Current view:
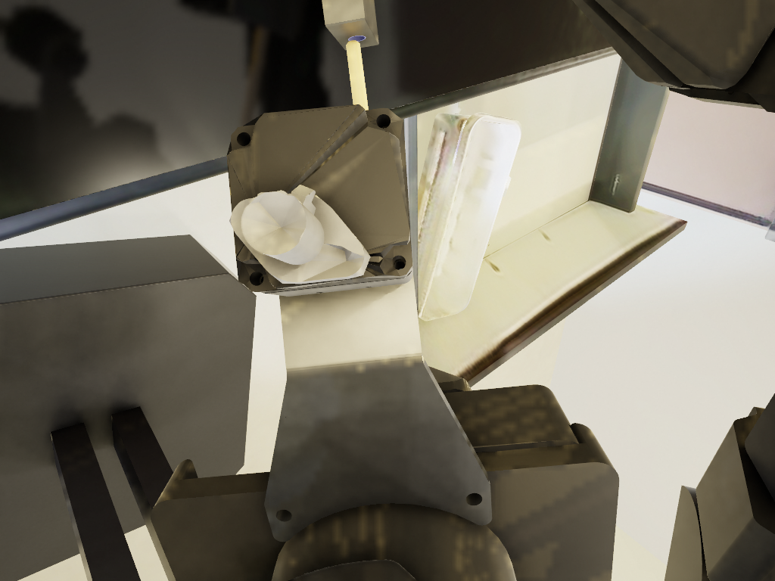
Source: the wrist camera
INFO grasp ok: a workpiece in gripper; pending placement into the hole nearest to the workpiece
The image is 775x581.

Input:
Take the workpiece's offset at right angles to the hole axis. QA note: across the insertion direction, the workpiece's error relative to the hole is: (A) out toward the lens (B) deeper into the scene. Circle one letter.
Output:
A
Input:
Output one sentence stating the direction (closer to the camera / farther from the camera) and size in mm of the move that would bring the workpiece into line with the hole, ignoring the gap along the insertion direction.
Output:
Move it 3.3 mm farther from the camera.
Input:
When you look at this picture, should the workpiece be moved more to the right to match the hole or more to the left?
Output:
right
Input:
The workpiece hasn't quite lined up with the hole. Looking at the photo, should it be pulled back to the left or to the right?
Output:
It should be pulled back to the right.
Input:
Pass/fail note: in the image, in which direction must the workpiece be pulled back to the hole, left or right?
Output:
Right
